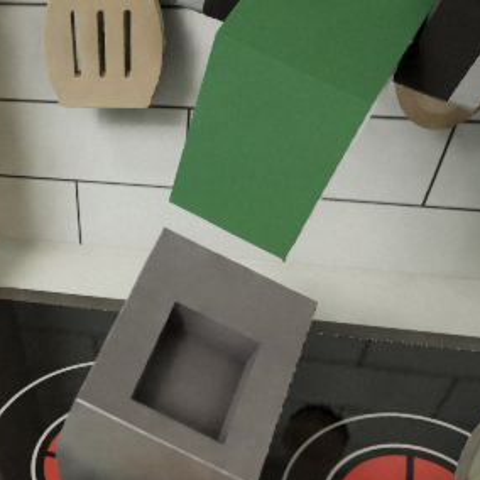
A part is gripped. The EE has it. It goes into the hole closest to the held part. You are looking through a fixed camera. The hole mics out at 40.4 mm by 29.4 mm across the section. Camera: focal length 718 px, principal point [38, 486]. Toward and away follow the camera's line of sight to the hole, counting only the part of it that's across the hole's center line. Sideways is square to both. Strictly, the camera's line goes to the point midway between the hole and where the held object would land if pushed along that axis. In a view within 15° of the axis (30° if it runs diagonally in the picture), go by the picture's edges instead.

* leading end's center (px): [266, 167]
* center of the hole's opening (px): [198, 369]
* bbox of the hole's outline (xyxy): [130, 301, 261, 444]
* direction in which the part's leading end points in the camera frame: [-0.02, 0.31, 0.95]
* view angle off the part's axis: 45 degrees
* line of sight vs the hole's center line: 41 degrees
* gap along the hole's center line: 68 mm
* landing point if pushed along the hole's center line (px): [155, 357]

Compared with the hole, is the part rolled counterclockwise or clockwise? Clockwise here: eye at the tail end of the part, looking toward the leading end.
clockwise

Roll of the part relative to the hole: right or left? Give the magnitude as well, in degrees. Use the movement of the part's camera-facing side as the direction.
left, 7 degrees

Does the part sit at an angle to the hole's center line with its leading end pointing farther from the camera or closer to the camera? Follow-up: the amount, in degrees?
farther, 11 degrees

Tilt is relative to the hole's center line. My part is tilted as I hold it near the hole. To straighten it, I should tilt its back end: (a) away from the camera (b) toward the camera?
a
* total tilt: 12 degrees
